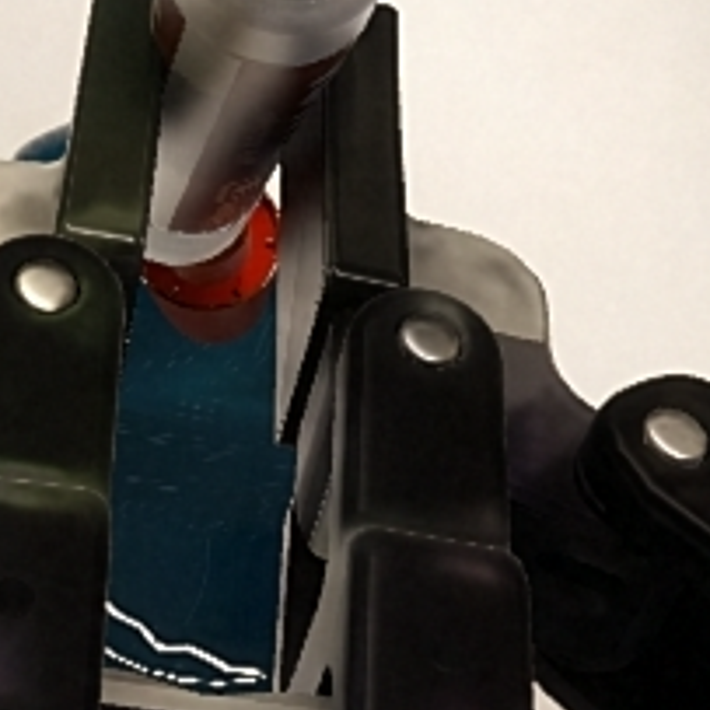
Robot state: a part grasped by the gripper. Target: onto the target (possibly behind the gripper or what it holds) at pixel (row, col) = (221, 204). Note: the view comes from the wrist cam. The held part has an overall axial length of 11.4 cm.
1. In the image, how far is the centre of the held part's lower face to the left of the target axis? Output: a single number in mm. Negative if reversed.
+3
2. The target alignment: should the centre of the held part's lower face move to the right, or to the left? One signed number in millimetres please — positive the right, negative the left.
+3
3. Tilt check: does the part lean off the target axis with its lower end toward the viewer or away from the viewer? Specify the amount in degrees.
away, 9°
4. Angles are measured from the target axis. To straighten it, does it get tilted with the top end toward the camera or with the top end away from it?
Top away
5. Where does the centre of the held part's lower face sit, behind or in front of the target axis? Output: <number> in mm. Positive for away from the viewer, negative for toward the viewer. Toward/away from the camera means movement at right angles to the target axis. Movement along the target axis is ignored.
+4
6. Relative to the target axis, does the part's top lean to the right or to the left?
right
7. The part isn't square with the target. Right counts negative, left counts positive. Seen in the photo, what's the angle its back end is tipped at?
-8°
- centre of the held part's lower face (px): (176, 191)
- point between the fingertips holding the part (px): (229, 63)
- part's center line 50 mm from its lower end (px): (227, 72)
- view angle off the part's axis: 14°
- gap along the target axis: 2 mm
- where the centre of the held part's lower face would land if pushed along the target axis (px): (177, 197)
